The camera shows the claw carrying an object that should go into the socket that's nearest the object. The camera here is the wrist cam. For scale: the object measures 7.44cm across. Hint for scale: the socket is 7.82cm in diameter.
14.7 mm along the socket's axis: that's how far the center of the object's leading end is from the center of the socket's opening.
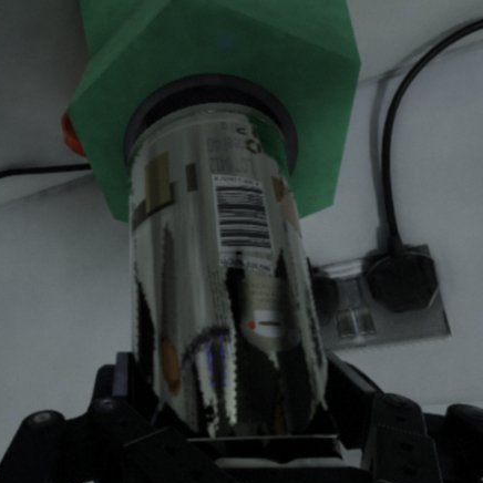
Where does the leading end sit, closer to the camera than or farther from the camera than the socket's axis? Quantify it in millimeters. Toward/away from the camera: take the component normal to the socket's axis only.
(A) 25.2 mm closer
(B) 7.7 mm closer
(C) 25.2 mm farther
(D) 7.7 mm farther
B
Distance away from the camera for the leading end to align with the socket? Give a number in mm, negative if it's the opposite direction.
+7.7
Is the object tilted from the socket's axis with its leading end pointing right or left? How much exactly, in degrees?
left, 11 deg
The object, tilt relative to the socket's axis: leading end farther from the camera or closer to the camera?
closer
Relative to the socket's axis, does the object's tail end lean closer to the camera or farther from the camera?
farther
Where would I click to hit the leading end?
(204, 167)
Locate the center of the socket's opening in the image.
(206, 161)
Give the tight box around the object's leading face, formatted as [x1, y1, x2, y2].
[126, 101, 285, 212]
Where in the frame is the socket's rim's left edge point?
(132, 154)
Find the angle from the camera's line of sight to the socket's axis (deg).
38 deg
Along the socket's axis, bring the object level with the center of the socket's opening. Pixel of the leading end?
(206, 148)
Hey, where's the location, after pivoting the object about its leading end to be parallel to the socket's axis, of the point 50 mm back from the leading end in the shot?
(193, 247)
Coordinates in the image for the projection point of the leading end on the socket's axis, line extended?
(204, 180)
